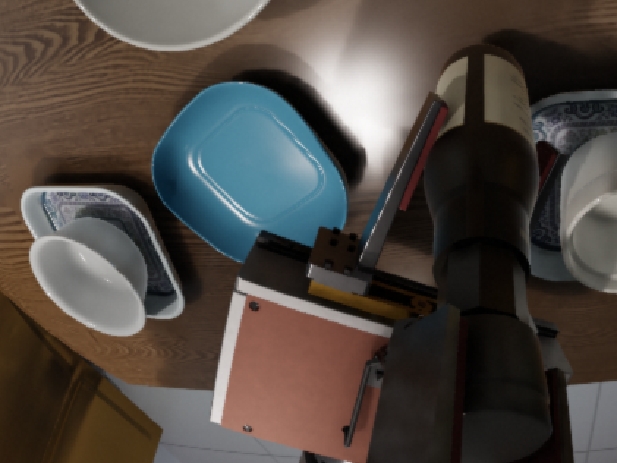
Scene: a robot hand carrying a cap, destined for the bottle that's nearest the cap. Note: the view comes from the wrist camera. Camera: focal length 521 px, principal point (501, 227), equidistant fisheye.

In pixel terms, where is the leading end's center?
(481, 351)
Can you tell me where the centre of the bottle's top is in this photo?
(482, 336)
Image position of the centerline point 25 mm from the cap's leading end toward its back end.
(488, 434)
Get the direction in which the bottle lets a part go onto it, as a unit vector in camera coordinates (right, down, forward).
[-0.03, -0.66, 0.75]
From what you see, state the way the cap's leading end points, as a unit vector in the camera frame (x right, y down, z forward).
[-0.09, -0.64, 0.76]
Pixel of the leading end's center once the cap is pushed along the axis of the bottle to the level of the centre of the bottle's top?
(481, 335)
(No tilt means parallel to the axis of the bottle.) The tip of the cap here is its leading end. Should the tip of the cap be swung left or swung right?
It should be swung right.
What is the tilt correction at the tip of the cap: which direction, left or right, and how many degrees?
Right, 3.0°
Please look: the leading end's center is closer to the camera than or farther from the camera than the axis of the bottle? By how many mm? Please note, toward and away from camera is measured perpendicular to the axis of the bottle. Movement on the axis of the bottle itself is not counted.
closer, 0.3 mm
